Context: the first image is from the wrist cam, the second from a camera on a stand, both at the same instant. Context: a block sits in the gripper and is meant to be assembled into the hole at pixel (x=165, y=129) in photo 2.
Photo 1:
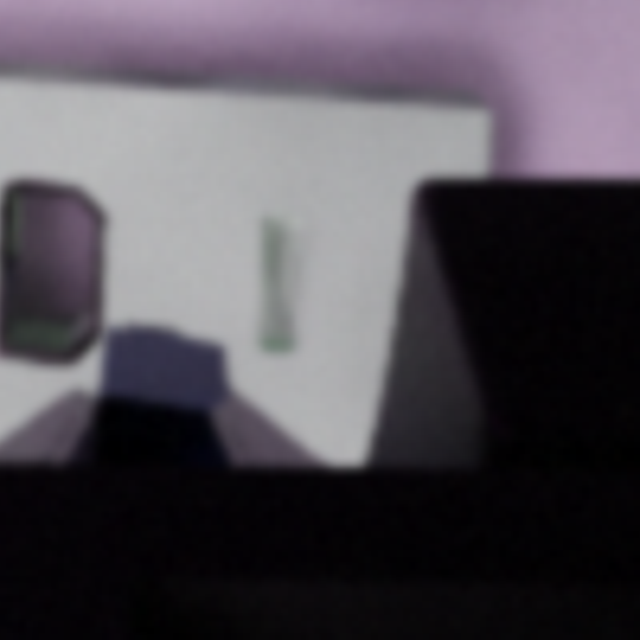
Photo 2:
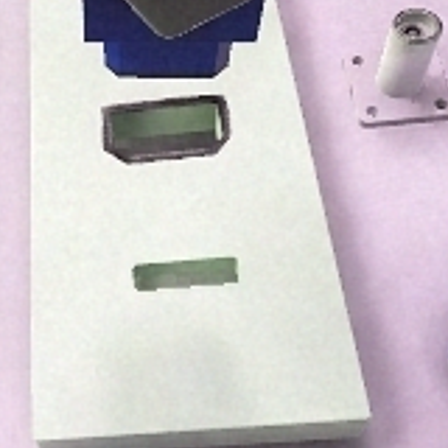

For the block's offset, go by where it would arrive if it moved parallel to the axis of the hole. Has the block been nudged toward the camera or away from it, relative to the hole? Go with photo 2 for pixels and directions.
Toward it
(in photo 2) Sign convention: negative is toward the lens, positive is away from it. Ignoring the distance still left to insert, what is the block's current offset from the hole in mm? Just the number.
-13.6
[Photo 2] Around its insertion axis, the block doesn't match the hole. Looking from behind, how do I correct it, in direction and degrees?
Counter-clockwise by 5°
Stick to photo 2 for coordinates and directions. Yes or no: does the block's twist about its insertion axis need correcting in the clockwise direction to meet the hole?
No
